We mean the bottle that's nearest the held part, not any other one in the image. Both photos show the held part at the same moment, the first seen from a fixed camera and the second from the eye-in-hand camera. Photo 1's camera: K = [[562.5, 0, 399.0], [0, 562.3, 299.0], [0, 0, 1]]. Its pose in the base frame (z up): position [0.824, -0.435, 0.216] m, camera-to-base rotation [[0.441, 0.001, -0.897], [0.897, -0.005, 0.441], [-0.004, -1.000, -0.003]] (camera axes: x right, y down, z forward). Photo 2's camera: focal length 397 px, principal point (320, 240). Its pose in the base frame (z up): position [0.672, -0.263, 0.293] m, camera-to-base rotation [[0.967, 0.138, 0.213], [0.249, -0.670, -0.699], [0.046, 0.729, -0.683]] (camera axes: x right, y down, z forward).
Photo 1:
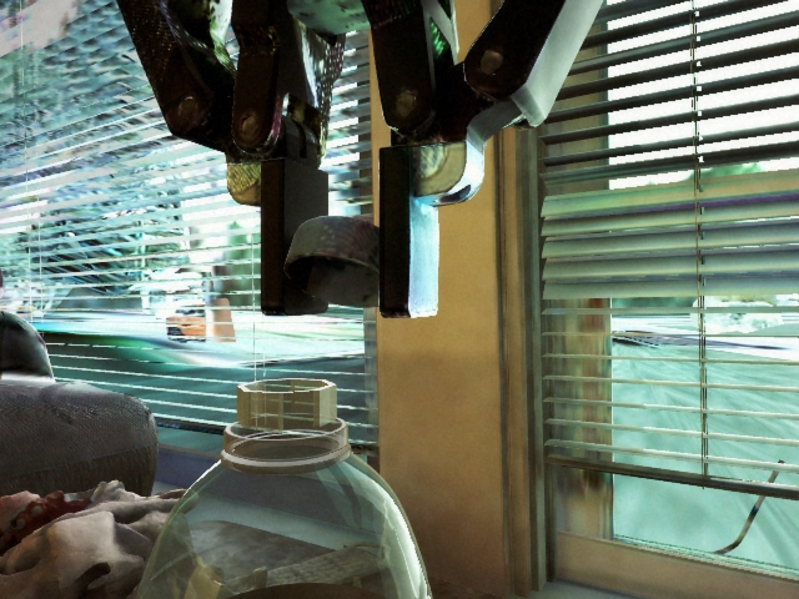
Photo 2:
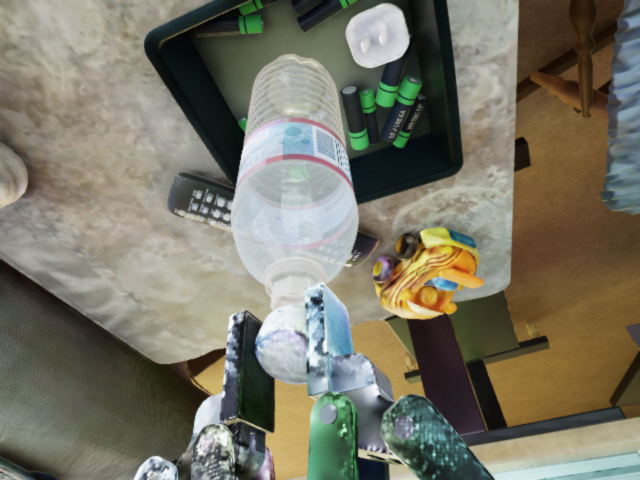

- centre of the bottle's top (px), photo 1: (286, 385)
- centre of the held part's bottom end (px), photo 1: (340, 283)
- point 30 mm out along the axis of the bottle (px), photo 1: (286, 248)
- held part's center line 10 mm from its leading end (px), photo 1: (349, 246)
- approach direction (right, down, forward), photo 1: [0.00, 1.00, 0.00]
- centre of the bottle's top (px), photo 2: (295, 305)
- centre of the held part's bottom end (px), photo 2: (297, 336)
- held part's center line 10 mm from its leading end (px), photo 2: (291, 354)
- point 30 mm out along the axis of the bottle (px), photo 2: (296, 373)
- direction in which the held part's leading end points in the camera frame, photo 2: [0.16, -0.37, 0.91]
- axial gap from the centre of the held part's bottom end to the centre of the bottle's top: 22.5 mm
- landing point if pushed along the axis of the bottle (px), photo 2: (297, 286)
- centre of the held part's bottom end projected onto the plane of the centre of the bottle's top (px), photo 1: (340, 379)

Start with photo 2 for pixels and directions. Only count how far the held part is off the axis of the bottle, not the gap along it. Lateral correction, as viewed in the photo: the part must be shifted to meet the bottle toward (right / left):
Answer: Left

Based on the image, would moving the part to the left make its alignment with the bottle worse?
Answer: No

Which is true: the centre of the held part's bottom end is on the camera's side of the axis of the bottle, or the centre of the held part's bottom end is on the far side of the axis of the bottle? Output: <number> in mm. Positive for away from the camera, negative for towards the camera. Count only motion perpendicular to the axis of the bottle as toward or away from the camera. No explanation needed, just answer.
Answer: -13.4

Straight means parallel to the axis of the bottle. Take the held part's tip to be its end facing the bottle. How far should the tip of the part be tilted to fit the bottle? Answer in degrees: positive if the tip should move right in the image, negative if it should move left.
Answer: -13°

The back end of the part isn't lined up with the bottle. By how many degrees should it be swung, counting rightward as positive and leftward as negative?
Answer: +13°

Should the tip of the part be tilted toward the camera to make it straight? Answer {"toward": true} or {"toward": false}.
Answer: {"toward": true}

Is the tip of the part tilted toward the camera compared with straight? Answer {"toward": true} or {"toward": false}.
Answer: {"toward": false}

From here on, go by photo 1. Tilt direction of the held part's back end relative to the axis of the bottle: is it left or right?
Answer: right

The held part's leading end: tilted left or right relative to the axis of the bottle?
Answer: left
